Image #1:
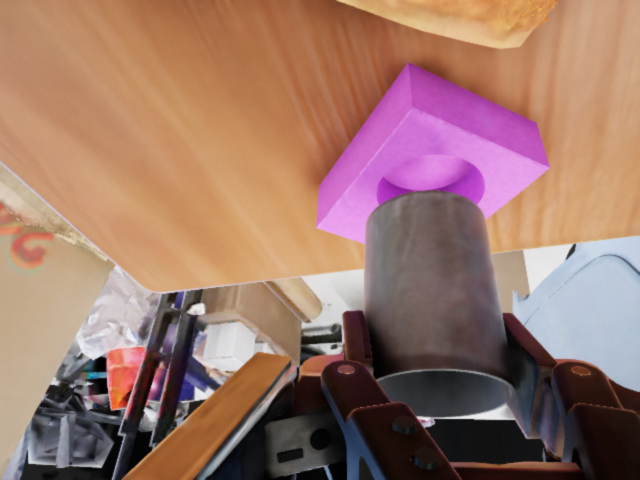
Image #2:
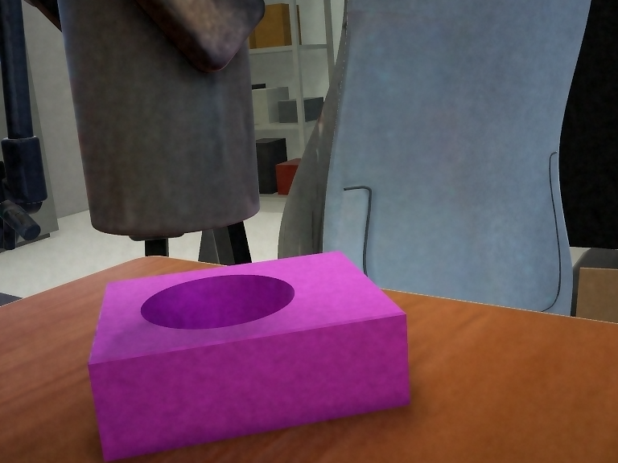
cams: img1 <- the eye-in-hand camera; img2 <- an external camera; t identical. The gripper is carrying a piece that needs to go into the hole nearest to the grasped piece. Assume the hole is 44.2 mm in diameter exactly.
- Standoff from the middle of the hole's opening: 28 mm
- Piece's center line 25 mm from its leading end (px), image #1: x=428, y=287
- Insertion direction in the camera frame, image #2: [0.07, 0.97, 0.25]
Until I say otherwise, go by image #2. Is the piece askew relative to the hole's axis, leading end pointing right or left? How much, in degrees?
Left, 0.9°
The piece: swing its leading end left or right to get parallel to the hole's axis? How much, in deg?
Right, 0.9°
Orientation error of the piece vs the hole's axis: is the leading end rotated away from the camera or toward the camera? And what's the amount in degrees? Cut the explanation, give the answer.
0.0°
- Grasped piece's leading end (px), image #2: x=177, y=215
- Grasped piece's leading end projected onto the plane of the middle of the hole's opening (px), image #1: x=419, y=171
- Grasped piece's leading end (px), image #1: x=424, y=228
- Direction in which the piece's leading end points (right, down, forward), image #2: [0.06, 0.97, 0.24]
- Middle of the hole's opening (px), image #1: x=429, y=193
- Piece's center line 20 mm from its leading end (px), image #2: x=169, y=138
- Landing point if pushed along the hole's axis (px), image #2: x=190, y=316
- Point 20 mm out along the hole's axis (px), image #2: x=210, y=232
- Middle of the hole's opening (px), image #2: x=218, y=298
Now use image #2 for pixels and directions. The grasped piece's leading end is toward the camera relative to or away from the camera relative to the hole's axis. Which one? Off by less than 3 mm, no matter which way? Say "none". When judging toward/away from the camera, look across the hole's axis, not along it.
Toward
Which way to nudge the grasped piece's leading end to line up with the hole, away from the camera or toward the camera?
Away
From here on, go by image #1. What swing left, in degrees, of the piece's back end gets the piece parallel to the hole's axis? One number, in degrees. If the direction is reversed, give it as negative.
-0.6
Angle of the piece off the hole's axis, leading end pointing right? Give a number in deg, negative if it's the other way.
+0.6
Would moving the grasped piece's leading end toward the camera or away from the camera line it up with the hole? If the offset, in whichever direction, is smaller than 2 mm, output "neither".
Away
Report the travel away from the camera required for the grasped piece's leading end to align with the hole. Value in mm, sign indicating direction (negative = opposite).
+14
